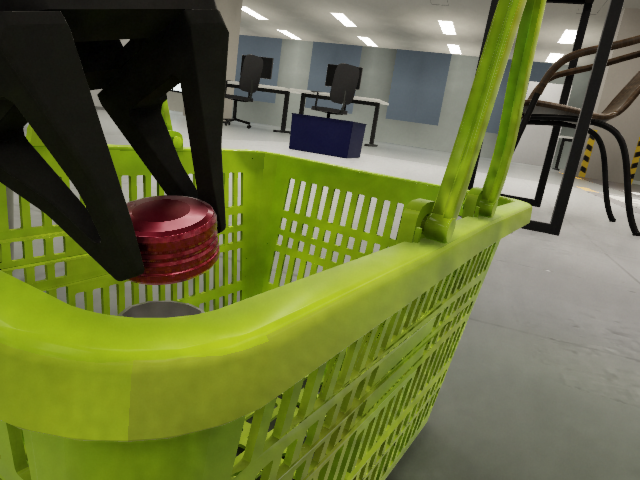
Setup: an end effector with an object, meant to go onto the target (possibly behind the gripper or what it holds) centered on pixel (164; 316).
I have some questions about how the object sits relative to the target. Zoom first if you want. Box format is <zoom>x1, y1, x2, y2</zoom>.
<zoom>80, 180, 280, 380</zoom>
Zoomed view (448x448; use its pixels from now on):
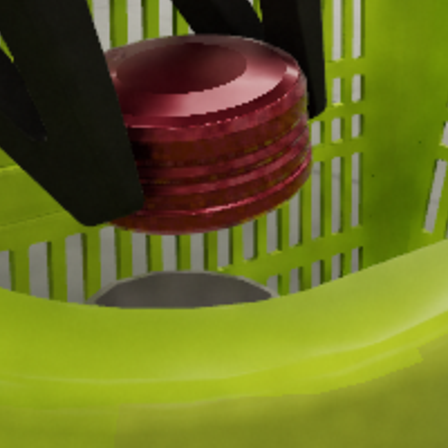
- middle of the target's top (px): (188, 305)
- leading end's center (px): (196, 176)
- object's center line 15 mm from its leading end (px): (186, 96)
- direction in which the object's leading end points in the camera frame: [-0.03, 0.89, 0.46]
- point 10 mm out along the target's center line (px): (192, 251)

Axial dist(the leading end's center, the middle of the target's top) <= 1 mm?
no
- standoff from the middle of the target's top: 23.3 mm
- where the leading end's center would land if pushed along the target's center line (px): (187, 304)
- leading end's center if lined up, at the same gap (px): (197, 177)

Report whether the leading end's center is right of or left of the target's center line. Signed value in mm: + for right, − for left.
-0.2

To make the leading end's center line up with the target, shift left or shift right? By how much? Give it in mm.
0.2 mm right

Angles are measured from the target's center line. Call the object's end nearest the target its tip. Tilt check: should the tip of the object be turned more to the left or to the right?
left

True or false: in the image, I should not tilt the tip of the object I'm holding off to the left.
False

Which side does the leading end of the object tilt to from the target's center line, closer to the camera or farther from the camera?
farther

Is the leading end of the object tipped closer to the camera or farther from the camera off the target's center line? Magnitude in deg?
12° farther

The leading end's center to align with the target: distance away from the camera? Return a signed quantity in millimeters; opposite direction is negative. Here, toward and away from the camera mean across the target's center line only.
-0.4
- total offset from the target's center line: 0.4 mm
